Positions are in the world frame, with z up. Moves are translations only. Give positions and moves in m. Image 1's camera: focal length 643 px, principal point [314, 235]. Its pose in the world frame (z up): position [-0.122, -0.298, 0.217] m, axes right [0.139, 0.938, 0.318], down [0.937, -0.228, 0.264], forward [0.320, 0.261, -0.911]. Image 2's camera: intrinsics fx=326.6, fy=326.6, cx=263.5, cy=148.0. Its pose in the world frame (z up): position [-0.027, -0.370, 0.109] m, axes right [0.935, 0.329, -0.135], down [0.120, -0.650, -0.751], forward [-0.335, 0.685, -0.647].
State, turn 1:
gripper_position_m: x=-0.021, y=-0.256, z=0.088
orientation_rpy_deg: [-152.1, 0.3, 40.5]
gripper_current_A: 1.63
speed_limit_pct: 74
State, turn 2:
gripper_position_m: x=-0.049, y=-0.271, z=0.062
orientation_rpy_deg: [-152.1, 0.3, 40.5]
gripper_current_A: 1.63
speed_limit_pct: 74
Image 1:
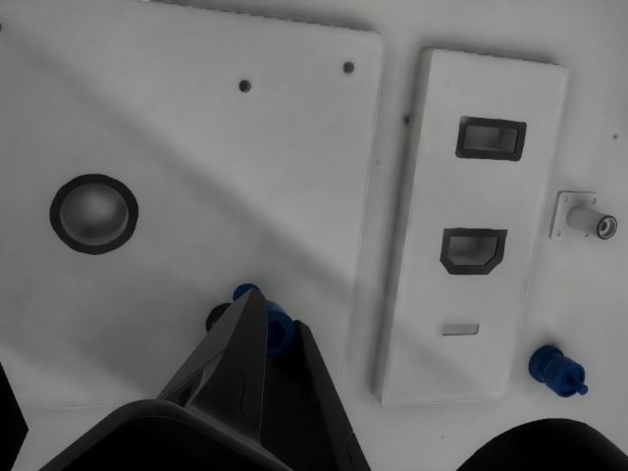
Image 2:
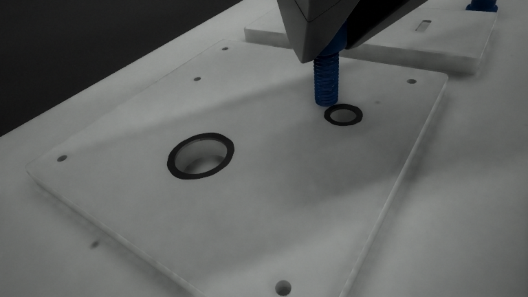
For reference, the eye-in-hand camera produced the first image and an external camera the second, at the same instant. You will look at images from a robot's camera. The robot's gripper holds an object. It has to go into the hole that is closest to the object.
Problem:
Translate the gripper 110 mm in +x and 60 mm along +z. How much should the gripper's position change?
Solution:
x=0.110, y=0.000, z=0.060

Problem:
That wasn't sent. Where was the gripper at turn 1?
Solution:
x=-0.021, y=-0.256, z=0.088
